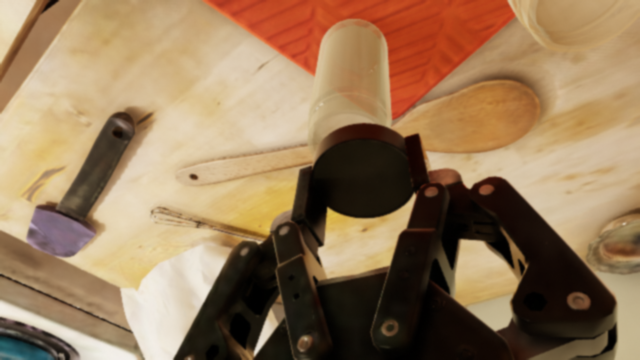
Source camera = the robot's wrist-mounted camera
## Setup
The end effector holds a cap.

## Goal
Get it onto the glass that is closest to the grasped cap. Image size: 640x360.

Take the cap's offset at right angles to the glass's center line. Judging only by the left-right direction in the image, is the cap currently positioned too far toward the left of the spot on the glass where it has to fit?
No
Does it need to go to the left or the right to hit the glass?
left
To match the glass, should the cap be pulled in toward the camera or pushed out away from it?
Pushed out
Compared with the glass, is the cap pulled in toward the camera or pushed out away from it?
Pulled in
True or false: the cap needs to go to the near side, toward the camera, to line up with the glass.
False
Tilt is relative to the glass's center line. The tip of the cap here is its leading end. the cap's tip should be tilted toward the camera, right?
yes
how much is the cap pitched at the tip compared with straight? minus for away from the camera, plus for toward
-4°
